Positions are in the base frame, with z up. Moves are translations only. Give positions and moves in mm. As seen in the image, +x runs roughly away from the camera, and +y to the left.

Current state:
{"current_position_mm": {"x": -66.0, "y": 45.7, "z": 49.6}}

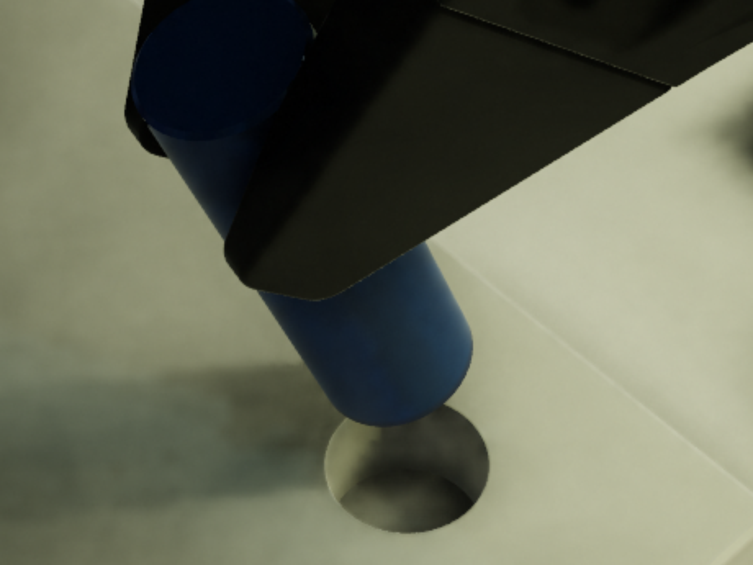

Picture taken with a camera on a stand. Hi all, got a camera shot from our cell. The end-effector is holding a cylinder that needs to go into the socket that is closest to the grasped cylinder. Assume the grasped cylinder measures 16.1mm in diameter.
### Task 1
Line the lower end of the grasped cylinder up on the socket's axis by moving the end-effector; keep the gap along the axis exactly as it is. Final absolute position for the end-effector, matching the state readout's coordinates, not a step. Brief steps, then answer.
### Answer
Now at {"x": -66.0, "y": 45.7, "z": 49.6}
Move by {"x": -6.0, "y": -1.6, "z": 0.0}
x: -66.0 - 6.0 = -72.0
y: 45.7 - 1.6 = 44.1
z: 49.6 + 0.0 = 49.6
Answer: {"x": -72.0, "y": 44.1, "z": 49.6}
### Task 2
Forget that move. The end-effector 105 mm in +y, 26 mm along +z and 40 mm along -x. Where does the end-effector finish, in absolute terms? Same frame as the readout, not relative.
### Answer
{"x": -106.0, "y": 150.7, "z": 75.6}
